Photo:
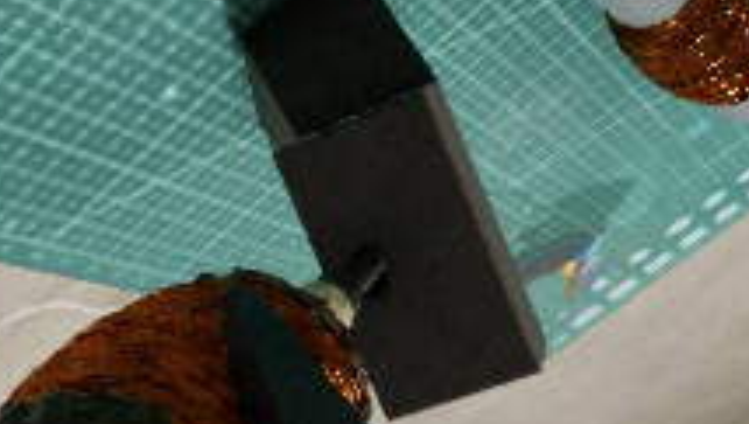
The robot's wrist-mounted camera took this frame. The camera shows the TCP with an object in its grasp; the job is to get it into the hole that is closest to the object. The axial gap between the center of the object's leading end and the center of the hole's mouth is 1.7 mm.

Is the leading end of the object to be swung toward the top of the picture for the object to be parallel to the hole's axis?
no

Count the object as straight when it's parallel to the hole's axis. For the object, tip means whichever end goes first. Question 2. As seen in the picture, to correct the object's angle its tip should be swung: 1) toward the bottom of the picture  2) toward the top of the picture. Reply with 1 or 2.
1

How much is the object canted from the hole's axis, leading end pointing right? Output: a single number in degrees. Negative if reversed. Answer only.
3

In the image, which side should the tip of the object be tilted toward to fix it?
Left

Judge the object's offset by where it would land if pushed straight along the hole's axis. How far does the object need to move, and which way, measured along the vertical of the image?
5 mm toward the bottom

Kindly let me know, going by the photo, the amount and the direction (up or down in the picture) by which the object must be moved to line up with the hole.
Down, 5 mm
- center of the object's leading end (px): (370, 257)
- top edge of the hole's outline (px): (369, 261)
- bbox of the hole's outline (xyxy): [350, 261, 388, 299]
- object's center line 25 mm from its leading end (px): (333, 298)
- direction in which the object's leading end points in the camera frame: [0.29, -0.23, 0.93]
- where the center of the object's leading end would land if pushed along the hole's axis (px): (372, 255)
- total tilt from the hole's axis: 4°
